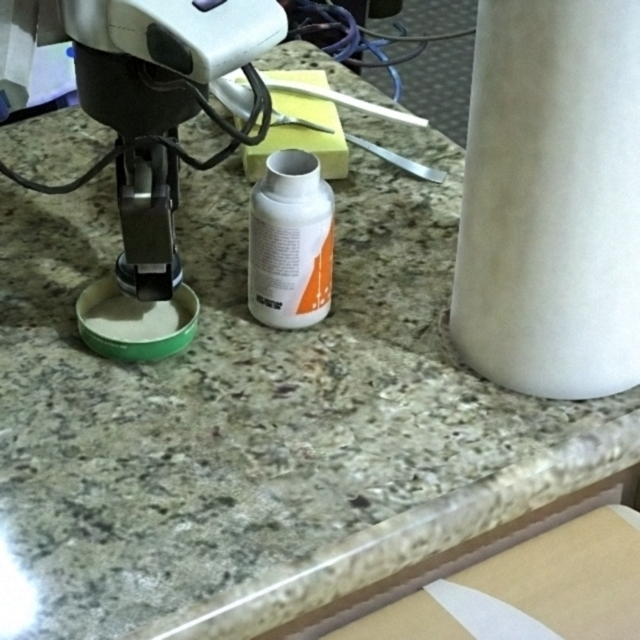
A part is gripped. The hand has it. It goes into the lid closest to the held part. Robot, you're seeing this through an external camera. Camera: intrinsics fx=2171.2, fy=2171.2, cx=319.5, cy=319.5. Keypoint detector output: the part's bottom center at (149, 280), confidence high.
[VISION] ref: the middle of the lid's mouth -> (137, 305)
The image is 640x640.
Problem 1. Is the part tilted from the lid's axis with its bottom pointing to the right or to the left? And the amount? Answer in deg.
right, 2°
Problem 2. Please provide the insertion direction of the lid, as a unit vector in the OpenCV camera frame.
[-0.03, 0.82, 0.57]
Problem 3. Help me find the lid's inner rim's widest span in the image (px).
118 px
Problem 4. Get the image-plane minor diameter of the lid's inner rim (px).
67 px
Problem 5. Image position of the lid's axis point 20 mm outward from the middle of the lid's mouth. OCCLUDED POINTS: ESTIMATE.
(137, 277)
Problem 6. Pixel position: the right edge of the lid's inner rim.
(196, 304)
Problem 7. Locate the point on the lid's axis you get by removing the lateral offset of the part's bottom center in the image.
(137, 300)
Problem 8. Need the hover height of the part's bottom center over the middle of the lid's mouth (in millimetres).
3.7 mm
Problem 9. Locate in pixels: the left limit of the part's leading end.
(115, 282)
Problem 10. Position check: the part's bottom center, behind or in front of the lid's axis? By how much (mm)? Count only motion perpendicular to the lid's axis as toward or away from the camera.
behind, 21.1 mm
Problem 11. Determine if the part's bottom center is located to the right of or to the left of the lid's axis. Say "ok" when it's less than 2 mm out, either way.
right
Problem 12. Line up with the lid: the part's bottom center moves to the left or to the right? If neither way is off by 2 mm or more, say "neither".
left
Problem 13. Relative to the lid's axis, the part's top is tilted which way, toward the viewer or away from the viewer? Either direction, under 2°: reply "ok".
toward
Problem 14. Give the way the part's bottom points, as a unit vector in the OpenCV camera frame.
[-0.01, 0.78, 0.63]
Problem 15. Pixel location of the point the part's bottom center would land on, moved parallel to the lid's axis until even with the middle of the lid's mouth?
(149, 285)
